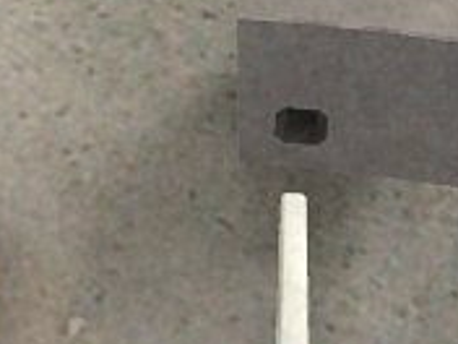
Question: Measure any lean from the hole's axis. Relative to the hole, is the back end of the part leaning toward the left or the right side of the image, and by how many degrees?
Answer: Toward the right side, 4 degrees
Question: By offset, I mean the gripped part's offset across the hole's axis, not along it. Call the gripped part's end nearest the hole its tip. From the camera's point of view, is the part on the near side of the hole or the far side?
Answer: The near side.
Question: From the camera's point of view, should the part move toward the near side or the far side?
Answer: Toward the far side.
